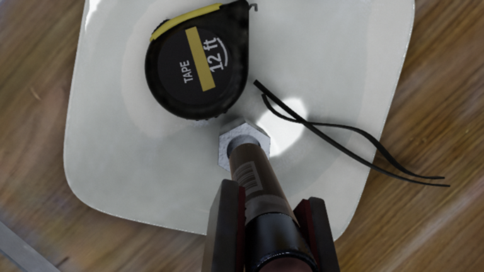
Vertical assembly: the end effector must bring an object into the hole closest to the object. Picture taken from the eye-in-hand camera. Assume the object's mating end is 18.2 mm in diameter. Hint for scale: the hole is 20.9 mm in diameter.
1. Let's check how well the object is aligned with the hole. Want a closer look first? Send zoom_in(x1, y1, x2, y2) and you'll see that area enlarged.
zoom_in(180, 90, 360, 270)
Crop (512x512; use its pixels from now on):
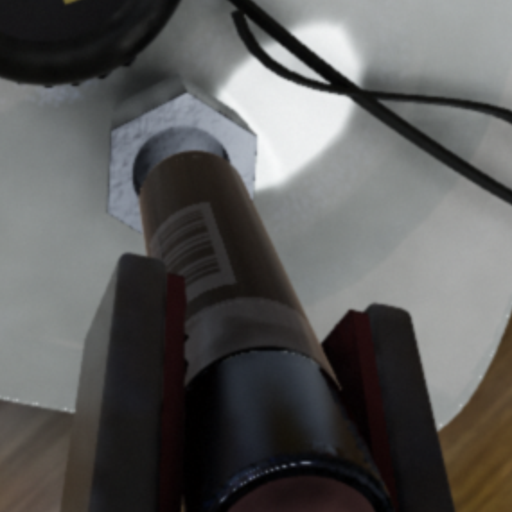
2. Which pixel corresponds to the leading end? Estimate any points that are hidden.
x=191, y=197
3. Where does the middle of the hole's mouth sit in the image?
x=182, y=175
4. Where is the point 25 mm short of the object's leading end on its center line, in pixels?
x=212, y=267
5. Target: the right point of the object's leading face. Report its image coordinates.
x=244, y=196
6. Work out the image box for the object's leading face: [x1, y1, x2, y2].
[138, 148, 244, 245]
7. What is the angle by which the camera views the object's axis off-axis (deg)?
24
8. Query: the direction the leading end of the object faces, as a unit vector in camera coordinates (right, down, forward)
[-0.10, -0.33, 0.94]
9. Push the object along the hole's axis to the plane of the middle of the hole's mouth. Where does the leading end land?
x=179, y=157
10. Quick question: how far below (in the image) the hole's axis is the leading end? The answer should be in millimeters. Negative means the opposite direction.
-3.8
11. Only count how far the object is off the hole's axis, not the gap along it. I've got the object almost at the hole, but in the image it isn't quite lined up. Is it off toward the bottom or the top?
top
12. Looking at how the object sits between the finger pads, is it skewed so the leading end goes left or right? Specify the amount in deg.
0°
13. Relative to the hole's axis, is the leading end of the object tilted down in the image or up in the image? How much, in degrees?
10° up
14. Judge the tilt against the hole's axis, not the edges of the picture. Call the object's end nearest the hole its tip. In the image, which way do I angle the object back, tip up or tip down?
Tip down
